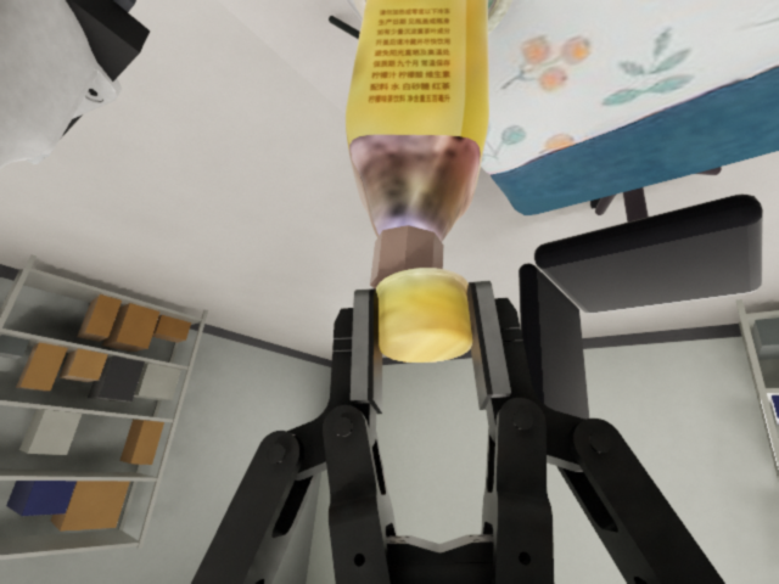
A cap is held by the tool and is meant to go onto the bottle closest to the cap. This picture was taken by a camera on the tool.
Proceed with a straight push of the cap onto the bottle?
No. Swing the cap's rear end 7 degrees left and 4 degrees away from the camera, pivoting on its leading end. Shift the cap 6 mm left and 7 mm away from the camera. Then slide it straight on.

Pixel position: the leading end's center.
(421, 290)

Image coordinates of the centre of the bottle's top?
(405, 287)

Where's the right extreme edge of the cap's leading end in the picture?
(468, 288)

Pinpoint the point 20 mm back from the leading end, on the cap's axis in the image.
(425, 344)

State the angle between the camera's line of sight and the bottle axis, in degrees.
67 degrees

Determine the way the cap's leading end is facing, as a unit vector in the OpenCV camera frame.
[-0.03, -0.89, 0.45]

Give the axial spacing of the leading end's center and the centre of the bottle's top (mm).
4 mm

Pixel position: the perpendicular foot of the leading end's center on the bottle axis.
(404, 295)

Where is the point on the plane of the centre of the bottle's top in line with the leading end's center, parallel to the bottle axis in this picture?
(422, 281)
